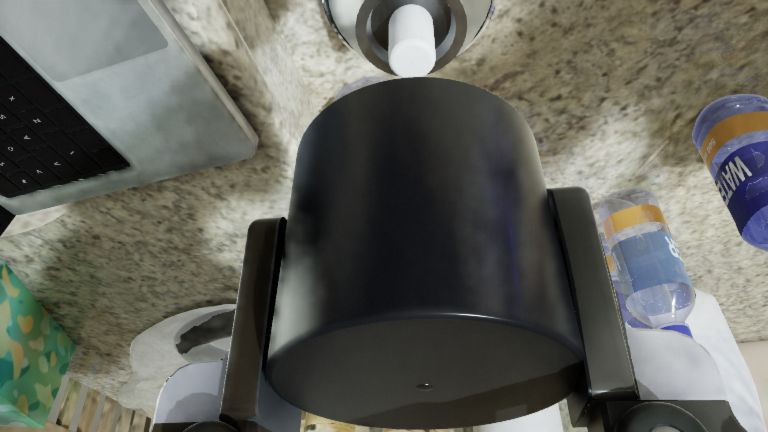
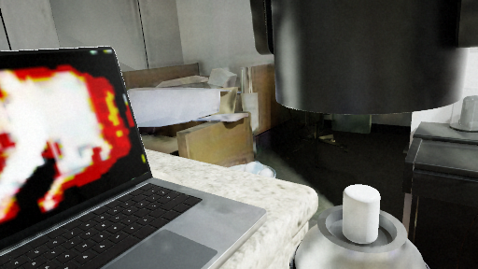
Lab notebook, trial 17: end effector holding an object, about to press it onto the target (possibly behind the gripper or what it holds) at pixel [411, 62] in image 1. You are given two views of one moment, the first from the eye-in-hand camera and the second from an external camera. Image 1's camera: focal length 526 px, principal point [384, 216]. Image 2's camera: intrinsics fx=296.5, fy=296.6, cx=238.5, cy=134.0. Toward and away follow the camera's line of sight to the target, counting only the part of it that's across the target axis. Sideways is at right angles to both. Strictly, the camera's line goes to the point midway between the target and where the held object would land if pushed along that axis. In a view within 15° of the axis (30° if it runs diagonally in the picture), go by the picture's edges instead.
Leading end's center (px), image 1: [415, 172]
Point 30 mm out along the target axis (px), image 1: [414, 145]
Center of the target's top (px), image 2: [361, 190]
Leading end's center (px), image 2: [359, 94]
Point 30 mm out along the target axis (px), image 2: [364, 106]
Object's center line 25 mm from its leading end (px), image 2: [362, 7]
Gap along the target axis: 34.4 mm
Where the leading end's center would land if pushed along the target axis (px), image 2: [355, 194]
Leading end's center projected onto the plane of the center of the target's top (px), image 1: [412, 74]

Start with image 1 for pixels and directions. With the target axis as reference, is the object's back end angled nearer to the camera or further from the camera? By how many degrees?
Further, 1°

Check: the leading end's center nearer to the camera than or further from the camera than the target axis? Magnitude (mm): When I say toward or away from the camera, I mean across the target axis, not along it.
Further, 3.8 mm
